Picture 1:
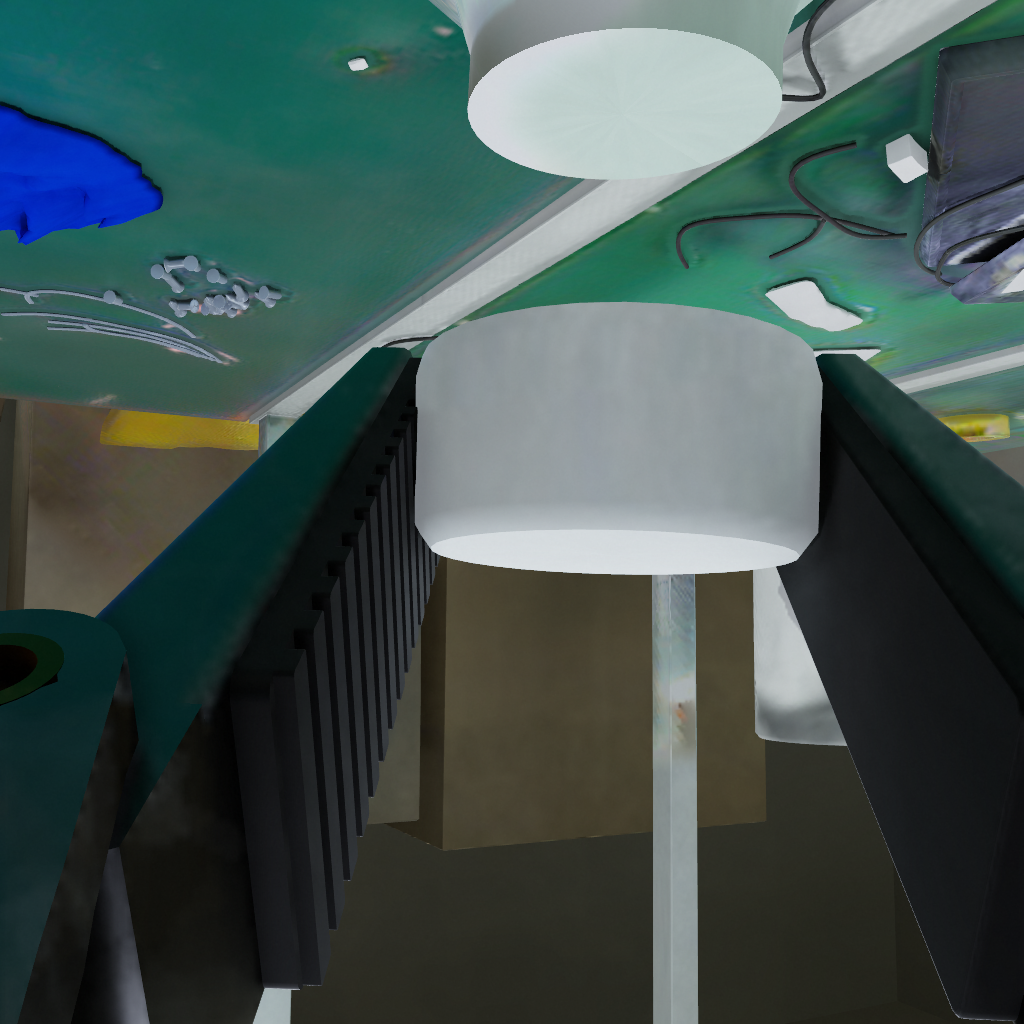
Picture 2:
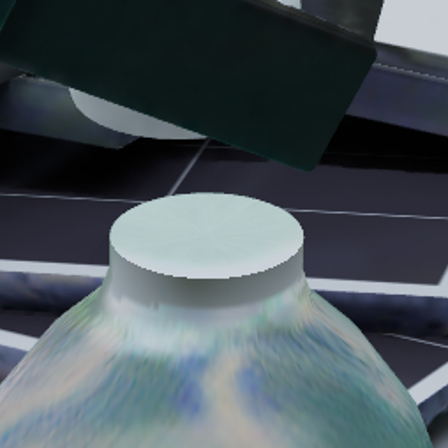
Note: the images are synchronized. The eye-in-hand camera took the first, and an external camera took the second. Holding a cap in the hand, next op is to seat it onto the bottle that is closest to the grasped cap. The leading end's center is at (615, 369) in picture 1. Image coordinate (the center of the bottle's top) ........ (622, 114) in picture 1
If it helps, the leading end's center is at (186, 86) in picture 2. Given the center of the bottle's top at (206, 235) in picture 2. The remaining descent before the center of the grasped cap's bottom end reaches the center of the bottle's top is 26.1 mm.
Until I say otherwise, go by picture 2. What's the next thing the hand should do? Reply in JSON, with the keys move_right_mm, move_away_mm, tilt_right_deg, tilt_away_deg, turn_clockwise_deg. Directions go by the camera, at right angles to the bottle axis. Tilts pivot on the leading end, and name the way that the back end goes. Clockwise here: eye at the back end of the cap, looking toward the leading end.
{"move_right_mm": 3.2, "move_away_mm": 2.0, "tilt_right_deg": 2, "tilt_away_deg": 2, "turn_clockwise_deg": 0}
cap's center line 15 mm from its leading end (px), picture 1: (612, 533)
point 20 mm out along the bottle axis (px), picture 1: (623, 315)
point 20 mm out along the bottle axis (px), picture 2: (207, 117)
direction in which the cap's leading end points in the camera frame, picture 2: [0.05, 0.87, 0.50]
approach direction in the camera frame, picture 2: [0.02, 0.88, 0.47]
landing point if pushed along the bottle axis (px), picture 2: (186, 240)
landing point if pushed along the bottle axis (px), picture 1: (615, 95)
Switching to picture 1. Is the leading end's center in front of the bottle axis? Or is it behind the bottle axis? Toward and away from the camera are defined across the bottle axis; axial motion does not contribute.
in front
